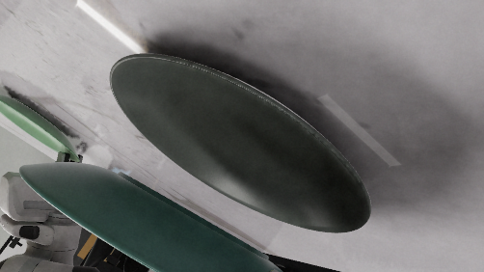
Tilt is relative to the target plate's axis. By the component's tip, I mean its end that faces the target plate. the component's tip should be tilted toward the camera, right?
no
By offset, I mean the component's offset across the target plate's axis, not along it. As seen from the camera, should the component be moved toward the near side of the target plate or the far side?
far
